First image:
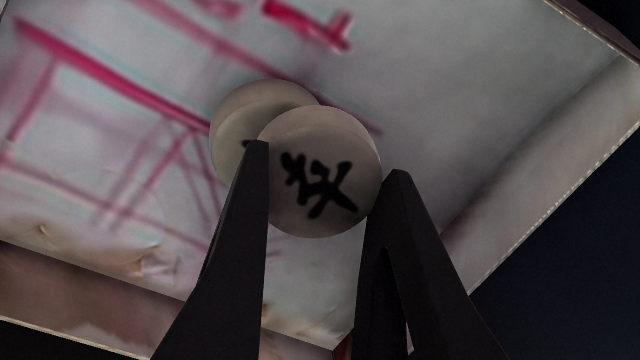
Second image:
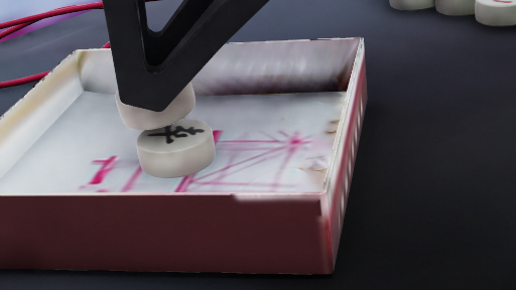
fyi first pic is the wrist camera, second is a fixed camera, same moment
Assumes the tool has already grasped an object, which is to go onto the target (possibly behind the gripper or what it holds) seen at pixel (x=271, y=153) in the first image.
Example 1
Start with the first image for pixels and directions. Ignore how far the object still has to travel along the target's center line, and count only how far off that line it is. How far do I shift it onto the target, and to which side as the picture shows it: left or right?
8.5 mm to the left
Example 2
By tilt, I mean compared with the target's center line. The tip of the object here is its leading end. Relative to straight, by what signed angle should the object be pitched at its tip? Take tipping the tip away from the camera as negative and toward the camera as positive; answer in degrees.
+6.8°
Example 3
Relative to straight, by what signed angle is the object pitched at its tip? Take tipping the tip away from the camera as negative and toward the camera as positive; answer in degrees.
-6.8°
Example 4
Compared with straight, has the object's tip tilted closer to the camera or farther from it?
Farther from the camera.
